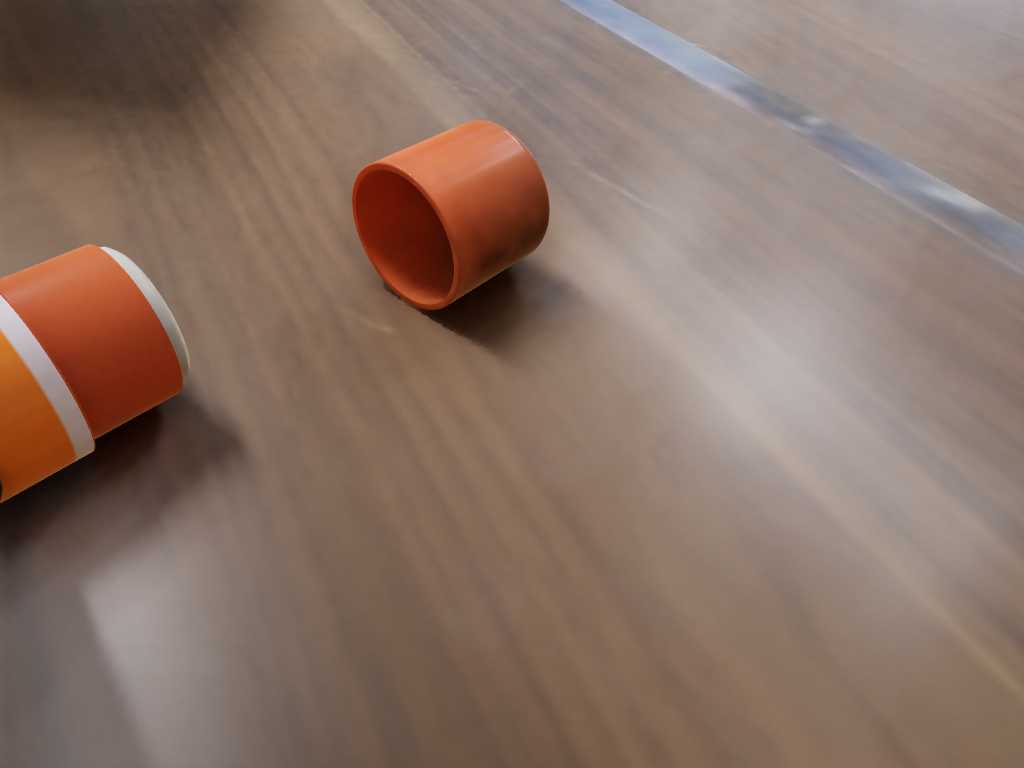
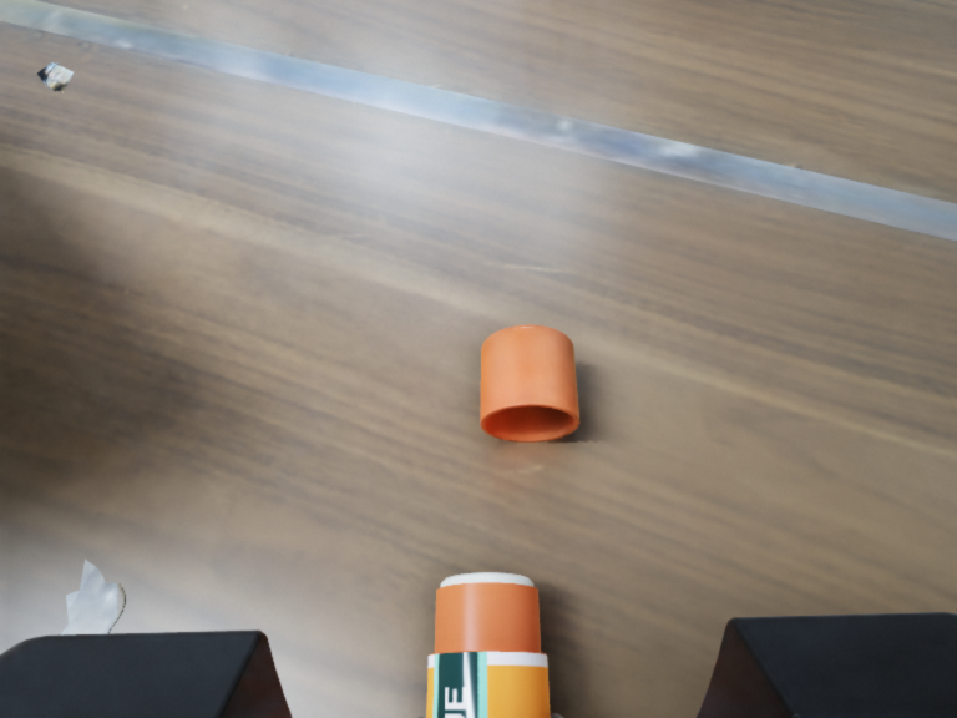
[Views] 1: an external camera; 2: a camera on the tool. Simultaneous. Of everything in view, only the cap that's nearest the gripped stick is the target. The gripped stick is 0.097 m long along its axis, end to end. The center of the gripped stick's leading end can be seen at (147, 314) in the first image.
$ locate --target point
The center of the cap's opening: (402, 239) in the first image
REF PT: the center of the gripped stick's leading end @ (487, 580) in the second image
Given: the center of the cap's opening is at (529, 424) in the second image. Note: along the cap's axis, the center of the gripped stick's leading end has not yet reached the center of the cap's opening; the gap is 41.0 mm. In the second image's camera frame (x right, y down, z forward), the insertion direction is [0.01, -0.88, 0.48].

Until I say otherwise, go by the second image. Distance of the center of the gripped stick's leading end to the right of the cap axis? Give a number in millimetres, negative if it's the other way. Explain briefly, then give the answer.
Leading end at (487, 580), cap at (529, 424)
Gap along the axis ≈ 41.0 mm
Pushed straight in, it lands at (487, 424)
Its miss has a component of 42.5 px left
Scale that way ≈ 3.62 px/mm
Offset = 42.5 / 3.62 = 11.7 mm
Answer: -11.7

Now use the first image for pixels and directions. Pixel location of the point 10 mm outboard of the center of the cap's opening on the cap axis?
(358, 263)

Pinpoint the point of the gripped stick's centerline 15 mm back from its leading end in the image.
(47, 362)

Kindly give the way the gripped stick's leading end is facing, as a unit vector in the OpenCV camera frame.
[0.65, -0.49, 0.57]

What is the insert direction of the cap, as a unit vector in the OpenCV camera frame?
[0.66, -0.50, 0.56]

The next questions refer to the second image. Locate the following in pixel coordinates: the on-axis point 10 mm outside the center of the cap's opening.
(530, 459)

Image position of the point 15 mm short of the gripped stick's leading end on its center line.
(487, 647)

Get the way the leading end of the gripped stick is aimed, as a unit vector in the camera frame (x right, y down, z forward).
[0.00, -0.87, 0.49]

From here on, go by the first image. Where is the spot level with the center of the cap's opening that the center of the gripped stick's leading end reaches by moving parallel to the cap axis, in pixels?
(358, 213)

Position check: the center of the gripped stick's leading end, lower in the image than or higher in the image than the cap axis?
higher
